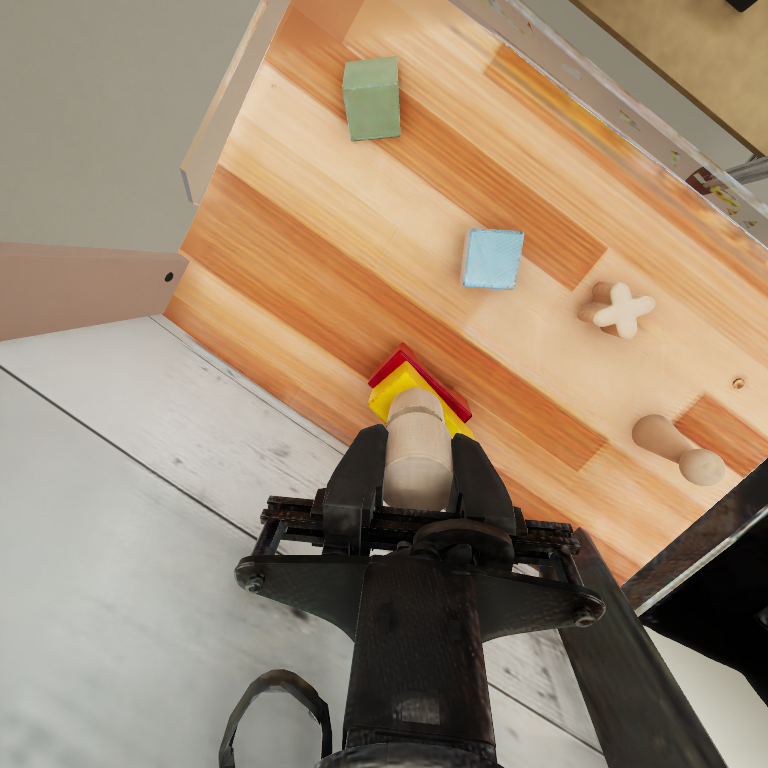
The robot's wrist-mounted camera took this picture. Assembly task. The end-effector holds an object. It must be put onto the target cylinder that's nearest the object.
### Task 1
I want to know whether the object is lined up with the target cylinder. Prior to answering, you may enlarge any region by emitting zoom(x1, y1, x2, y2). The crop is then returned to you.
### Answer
zoom(330, 360, 470, 500)
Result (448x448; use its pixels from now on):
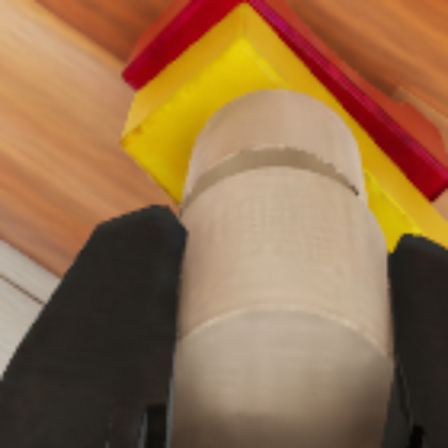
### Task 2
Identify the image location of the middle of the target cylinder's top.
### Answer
x=273, y=238
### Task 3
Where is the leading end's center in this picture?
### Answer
x=278, y=257
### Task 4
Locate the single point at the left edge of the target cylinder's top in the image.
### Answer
x=175, y=234
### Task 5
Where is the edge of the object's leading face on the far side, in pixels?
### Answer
x=275, y=342
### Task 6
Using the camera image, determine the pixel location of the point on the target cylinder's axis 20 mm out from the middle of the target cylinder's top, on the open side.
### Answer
x=271, y=298
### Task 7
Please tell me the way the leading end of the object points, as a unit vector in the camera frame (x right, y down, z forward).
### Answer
[0.07, -0.46, 0.89]
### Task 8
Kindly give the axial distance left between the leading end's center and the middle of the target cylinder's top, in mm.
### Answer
13.0
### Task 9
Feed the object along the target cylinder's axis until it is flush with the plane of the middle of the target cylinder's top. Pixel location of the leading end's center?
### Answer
x=279, y=220
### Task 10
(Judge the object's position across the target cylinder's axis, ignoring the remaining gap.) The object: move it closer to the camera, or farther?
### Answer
Farther
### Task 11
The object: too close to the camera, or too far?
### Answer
Too close
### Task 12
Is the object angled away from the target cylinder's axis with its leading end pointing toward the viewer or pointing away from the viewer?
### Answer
toward
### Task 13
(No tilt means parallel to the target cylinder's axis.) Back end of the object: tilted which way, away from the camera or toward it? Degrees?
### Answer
Away from the camera, 11°
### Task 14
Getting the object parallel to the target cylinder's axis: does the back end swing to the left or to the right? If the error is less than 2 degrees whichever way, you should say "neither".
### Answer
neither
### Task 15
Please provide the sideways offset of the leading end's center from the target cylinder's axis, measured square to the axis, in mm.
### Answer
2.9
